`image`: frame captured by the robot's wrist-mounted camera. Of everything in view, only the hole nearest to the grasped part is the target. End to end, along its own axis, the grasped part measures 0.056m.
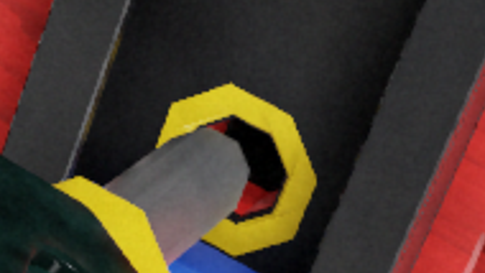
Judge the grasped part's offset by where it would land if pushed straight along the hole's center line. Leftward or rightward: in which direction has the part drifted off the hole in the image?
Rightward
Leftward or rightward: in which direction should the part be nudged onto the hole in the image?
Leftward
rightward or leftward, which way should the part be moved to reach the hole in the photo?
leftward
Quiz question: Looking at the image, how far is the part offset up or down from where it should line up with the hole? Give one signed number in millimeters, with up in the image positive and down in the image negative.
+4 mm
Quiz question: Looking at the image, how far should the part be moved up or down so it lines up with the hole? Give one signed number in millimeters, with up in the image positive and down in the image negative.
-4 mm
